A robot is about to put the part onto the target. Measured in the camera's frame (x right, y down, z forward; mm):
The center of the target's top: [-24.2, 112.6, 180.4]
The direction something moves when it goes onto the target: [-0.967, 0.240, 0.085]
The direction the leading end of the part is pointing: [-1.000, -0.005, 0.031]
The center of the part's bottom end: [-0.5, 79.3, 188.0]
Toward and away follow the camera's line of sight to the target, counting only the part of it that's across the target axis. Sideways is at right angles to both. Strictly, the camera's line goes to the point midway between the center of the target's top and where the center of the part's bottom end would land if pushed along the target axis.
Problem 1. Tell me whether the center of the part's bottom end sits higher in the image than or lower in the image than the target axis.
higher

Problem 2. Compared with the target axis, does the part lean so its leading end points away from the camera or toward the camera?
toward

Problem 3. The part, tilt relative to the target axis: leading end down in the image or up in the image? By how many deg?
up, 11.3 degrees
